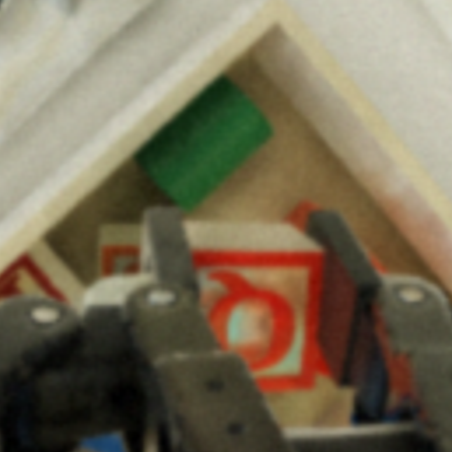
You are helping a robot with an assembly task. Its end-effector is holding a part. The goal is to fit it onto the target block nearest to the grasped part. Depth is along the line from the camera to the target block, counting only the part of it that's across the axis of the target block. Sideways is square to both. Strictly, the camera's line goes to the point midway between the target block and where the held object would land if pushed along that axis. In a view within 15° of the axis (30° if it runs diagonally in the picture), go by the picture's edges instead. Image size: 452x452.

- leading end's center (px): (224, 285)
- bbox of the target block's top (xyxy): [98, 243, 210, 347]
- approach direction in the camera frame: [-0.05, -0.07, 1.00]
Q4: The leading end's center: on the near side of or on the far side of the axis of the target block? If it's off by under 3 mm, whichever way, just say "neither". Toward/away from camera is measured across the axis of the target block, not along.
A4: near side
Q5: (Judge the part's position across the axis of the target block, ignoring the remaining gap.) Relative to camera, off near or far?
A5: Near
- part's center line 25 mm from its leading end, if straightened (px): (245, 316)
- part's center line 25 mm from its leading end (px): (245, 316)
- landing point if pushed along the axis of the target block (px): (203, 253)
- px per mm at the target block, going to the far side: 3.5
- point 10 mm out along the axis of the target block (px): (157, 307)
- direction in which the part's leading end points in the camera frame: [-0.05, -0.07, 1.00]
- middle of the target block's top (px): (154, 297)
